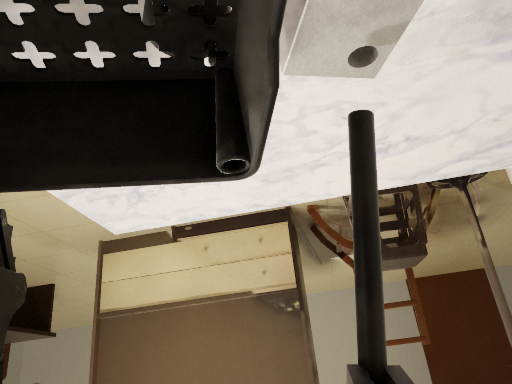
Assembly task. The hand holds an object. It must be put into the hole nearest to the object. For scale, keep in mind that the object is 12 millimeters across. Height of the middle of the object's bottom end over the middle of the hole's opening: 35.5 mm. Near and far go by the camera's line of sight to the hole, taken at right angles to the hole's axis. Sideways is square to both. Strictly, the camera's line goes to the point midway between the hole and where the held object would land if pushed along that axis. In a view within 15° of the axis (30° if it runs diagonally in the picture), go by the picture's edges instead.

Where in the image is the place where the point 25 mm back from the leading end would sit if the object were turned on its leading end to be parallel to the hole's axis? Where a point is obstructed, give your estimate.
(372, 159)
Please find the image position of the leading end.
(360, 114)
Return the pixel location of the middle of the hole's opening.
(362, 57)
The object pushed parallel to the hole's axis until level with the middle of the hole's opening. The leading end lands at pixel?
(345, 57)
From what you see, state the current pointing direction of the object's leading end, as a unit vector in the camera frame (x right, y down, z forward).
[0.00, -0.98, 0.18]
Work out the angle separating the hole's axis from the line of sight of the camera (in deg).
51
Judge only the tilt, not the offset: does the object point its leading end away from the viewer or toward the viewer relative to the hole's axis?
toward
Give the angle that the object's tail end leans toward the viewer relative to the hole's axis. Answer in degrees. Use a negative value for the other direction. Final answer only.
-12
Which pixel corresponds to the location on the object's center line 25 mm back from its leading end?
(362, 165)
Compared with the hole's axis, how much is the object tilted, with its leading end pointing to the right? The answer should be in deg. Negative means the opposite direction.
11
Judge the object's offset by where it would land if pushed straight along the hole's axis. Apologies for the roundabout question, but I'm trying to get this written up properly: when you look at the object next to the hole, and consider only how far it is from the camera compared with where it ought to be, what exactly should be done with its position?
Move it farther from the camera
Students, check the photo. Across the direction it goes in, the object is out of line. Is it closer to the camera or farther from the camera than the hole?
Closer
